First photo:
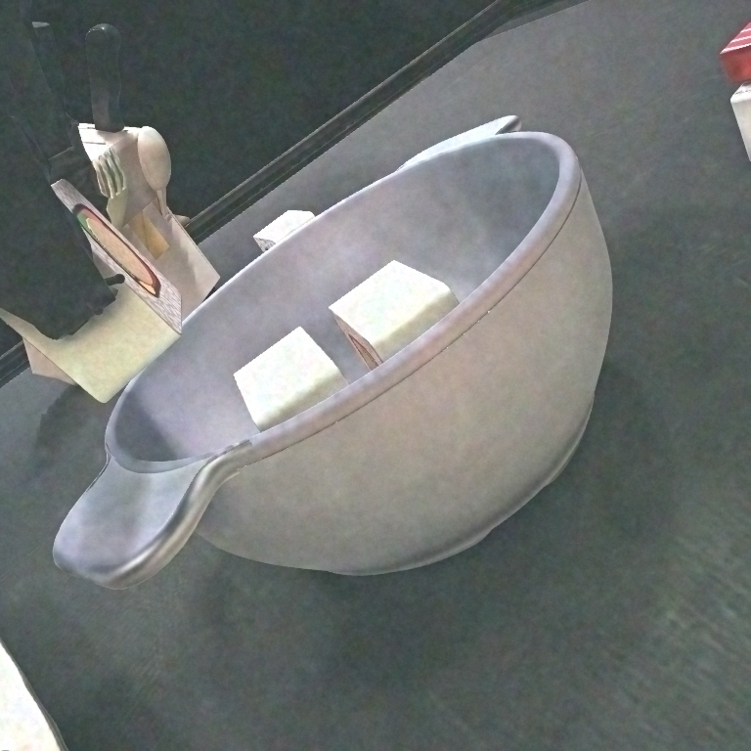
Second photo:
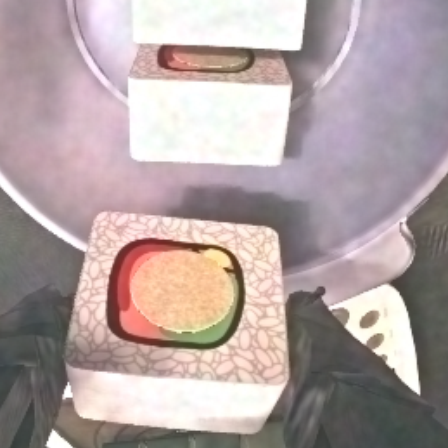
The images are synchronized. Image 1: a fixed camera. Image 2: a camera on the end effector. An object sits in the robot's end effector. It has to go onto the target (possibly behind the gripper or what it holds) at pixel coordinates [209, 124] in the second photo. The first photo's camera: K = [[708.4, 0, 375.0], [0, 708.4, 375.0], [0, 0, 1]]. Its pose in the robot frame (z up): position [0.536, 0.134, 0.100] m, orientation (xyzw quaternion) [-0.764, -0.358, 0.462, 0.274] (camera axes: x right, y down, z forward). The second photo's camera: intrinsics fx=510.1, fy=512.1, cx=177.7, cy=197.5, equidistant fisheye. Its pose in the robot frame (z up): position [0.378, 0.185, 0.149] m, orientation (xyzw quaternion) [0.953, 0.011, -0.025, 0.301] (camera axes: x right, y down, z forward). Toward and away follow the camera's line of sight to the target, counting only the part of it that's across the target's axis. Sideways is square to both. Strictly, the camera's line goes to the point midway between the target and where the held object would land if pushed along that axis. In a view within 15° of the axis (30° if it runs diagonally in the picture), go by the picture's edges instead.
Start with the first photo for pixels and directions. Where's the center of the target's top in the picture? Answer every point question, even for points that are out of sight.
(279, 369)
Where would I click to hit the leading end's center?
(230, 365)
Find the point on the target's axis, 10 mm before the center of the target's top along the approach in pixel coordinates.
(253, 336)
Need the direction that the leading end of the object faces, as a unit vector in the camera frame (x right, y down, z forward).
[0.61, 0.67, 0.42]
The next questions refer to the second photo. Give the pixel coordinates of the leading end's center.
(189, 170)
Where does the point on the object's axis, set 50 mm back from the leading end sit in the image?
(173, 366)
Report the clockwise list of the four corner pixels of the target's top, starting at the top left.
(131, 79), (291, 85), (281, 167), (134, 162)
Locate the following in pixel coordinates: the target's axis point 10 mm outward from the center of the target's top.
(209, 145)
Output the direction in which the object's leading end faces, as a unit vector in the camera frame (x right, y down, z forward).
[0.07, -0.67, 0.74]
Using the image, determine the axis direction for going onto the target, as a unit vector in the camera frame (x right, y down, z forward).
[0.06, -0.57, 0.82]
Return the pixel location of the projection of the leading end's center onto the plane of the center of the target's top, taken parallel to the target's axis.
(190, 155)
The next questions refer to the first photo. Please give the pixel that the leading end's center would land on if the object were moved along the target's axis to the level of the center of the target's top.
(246, 385)
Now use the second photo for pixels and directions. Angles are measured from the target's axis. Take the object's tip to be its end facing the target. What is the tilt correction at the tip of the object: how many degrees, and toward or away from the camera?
7° away from the camera
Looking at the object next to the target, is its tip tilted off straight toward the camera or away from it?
Its tip is tilted off toward the camera.
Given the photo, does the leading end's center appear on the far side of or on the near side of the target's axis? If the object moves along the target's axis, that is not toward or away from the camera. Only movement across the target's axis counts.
Far side
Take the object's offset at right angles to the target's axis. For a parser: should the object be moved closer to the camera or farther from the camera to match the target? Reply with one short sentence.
It should be moved closer to the camera.
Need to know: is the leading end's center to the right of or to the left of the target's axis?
Left
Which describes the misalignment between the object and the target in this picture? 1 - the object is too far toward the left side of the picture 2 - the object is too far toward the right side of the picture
1
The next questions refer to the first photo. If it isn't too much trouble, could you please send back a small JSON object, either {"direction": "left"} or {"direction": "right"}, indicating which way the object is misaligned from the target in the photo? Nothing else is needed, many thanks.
{"direction": "left"}
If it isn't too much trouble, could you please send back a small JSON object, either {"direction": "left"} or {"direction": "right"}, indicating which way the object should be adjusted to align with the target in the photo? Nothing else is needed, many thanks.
{"direction": "right"}
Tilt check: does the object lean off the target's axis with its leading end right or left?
Right
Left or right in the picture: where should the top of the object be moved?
Right
